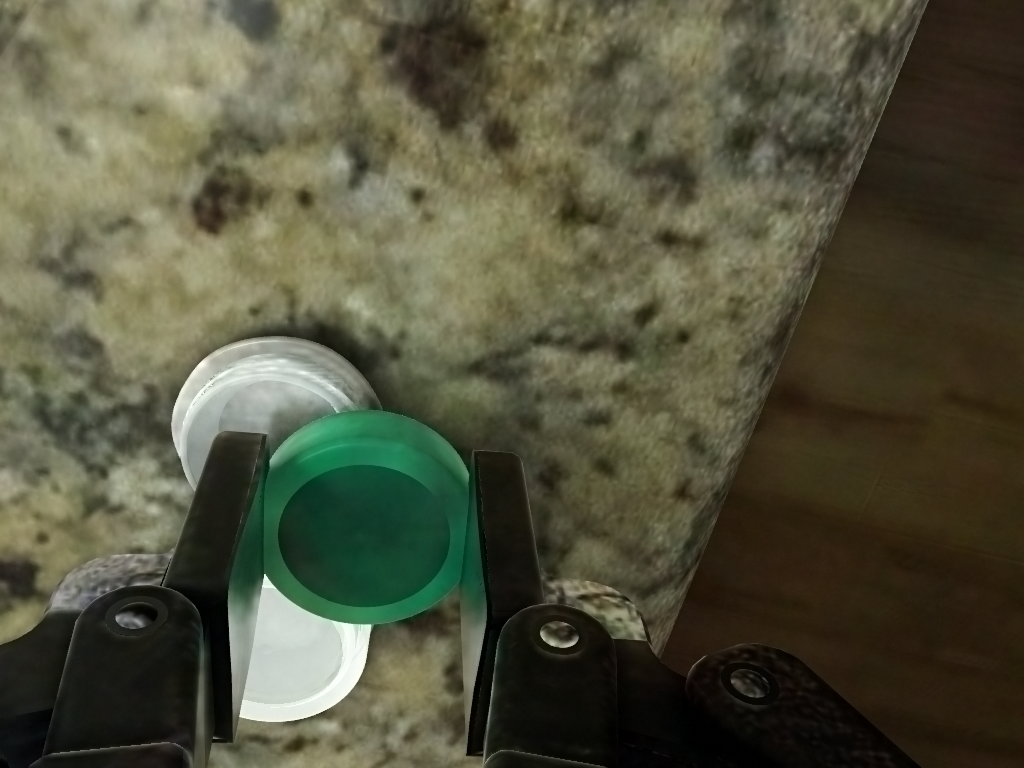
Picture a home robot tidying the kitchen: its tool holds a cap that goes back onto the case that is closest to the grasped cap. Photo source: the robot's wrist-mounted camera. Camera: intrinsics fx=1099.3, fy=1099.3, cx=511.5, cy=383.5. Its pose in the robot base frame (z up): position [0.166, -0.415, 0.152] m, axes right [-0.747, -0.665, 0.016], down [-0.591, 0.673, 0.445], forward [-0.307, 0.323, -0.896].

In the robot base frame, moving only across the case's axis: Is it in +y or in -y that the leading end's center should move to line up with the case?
+y
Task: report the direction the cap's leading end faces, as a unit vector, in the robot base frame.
[0.04, 0.04, -1.00]
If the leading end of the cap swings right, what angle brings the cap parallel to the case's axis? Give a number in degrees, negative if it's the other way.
3
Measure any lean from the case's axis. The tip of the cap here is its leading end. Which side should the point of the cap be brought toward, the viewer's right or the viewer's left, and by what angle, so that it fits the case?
The viewer's right, 3°
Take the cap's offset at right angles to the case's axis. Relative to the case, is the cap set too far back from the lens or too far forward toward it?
Too far back from the lens, 2.5 mm.
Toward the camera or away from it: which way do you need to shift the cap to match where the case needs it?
Toward
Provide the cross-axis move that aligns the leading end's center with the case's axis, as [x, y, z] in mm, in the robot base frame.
[14.3, 3.8, 0.0]
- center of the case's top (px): (273, 457)
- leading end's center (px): (367, 502)
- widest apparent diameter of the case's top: 191 px
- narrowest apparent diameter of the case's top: 159 px
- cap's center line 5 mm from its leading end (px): (366, 521)
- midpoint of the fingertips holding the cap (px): (367, 494)
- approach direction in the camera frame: [-0.02, -0.44, 0.90]
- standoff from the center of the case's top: 1.7 mm
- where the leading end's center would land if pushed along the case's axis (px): (369, 496)
